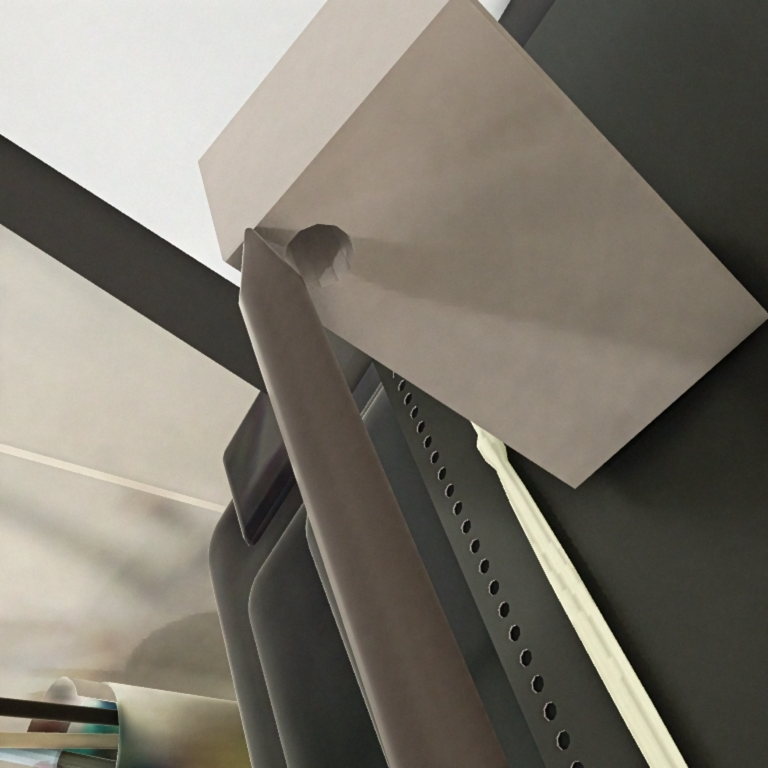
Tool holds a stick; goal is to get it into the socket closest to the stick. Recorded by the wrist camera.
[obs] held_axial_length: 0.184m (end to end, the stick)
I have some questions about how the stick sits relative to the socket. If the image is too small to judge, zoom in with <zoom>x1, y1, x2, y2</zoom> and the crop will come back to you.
<zoom>90, 50, 480, 440</zoom>
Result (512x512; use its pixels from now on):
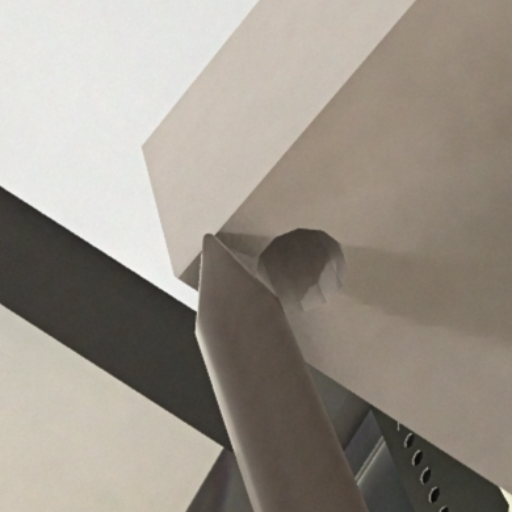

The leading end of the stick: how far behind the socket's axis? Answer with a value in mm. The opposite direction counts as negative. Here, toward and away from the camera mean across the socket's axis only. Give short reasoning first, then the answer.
Leading end at [207, 236], socket at [301, 271]
Gap along the axis ≈ 0.5 mm
Pushed straight in, it lands at [207, 233]
Its miss has a component of 67.6 px toward the viewer
Scale that way ≈ 8.7 px/mm
Offset = 67.6 / 8.7 = 7.8 mm
Final answer: -7.8

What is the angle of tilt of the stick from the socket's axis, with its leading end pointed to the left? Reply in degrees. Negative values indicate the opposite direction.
1

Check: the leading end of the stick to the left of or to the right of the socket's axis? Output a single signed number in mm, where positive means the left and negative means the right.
7.7

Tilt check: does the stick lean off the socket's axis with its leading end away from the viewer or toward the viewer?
toward

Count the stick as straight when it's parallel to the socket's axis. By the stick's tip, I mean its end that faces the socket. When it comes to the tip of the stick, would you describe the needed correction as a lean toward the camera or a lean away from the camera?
Away
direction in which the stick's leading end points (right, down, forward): [-0.31, -0.66, 0.68]
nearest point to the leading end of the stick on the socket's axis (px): [302, 273]
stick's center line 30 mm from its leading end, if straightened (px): [261, 406]
